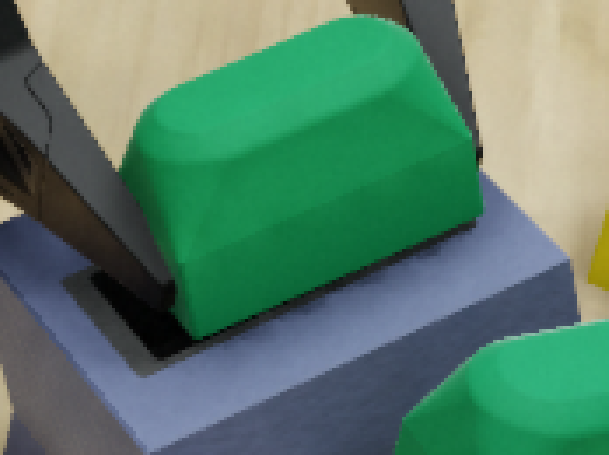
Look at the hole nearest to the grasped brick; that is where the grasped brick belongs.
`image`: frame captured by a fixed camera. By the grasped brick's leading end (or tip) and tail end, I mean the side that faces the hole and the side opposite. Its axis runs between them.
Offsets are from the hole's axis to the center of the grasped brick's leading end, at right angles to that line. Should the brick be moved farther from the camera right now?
Yes
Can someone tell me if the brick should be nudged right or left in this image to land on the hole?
It should be nudged left.
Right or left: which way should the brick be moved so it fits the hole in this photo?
left
